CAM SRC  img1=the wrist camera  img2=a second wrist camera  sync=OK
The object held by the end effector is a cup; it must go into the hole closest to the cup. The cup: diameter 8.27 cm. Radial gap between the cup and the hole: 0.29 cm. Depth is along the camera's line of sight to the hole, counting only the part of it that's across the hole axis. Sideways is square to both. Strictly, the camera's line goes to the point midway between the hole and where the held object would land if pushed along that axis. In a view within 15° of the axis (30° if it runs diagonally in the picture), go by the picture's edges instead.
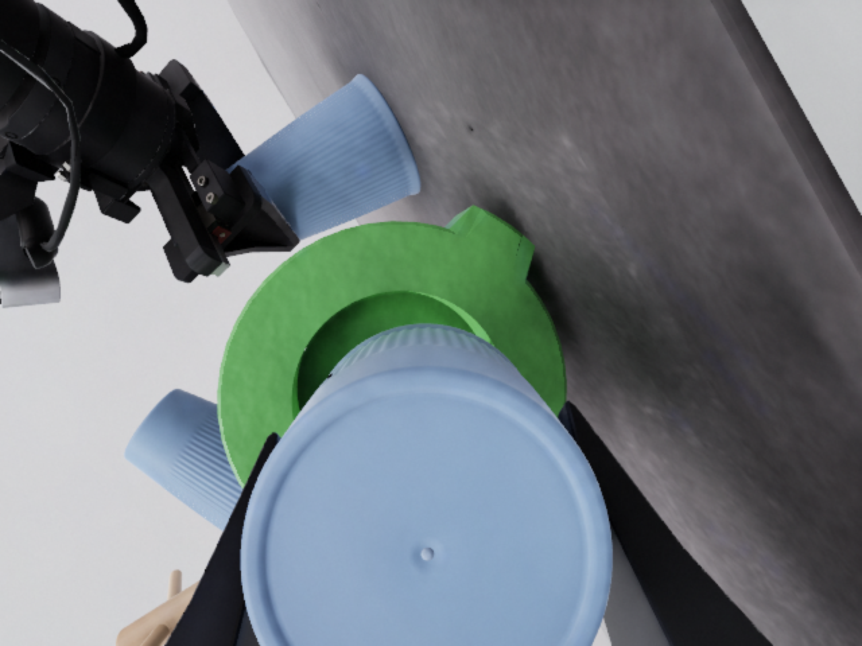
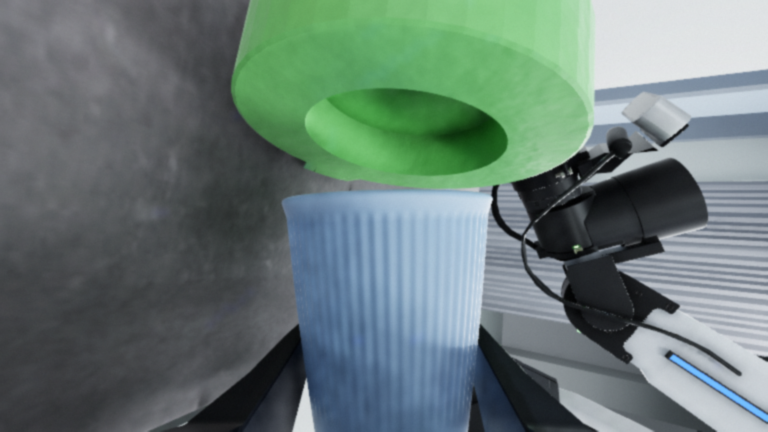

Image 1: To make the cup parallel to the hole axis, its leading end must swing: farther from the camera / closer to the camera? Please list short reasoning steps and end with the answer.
If it were straight, the cup would be seen about 19° from end-on
It's seen about 9° from end-on
Its rear end leans 19 - 9 = 10° closer to the camera, so its leading end points farther from the camera
=> Closer

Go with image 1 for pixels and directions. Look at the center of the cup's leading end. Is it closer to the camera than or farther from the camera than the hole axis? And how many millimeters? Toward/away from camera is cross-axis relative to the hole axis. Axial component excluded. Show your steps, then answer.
Image 1: leading end at x=425, y=438, hole at x=402, y=398
Image 2: leading end at x=386, y=199, hole at x=403, y=144
Let g be the gap along the axis, d the offset away from image 1's camera, and s the offset to the right in image 1
s ≈ 0.3 mm
In image 1 it looks 16.5 mm out along the axis: 0.25 g + 0.97 d = 16.5
In image 2 it looks 22.9 mm out along the axis: 0.92 g - 0.36 d + 0.15 s = 22.9
Solving: g = 28.6 mm, d = 9.6 mm
=> Farther, 9.6 mm

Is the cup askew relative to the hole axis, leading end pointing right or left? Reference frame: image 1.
Right
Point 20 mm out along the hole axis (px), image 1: x=408, y=410
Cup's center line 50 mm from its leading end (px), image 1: x=426, y=469
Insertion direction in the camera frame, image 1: [-0.17, -0.07, 0.98]
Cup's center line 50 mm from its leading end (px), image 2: x=388, y=322
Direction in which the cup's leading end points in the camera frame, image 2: [-0.02, -1.00, 0.03]
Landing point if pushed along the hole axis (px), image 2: x=395, y=135
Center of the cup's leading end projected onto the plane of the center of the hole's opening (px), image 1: x=414, y=418
